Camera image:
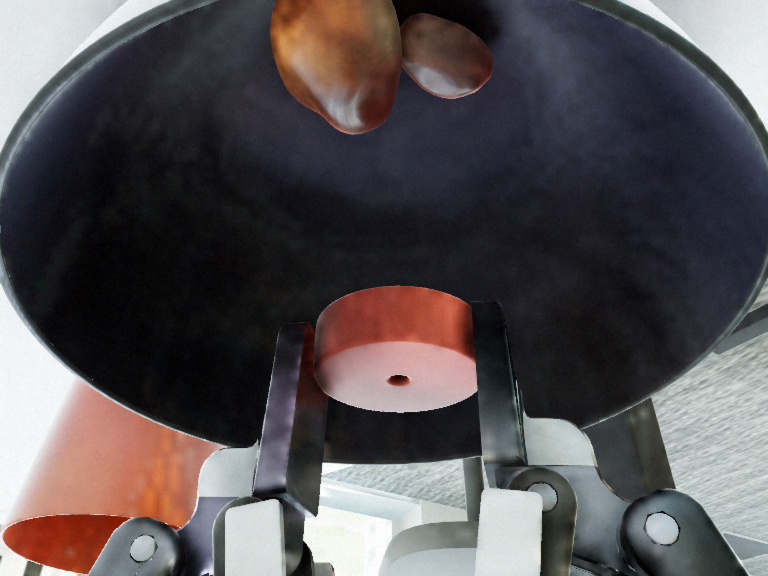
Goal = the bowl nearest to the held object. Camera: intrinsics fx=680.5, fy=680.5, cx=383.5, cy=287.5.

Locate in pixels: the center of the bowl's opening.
(388,315)

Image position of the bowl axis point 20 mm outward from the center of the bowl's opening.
(389,391)

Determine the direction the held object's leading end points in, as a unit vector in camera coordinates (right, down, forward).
[0.02, -0.84, 0.54]

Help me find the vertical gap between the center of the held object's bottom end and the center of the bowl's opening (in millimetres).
4 mm

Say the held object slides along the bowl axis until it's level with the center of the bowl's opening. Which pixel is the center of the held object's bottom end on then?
(399,314)

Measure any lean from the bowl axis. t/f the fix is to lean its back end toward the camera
true

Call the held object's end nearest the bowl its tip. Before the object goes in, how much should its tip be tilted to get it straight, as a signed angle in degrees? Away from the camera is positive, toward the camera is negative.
+5°
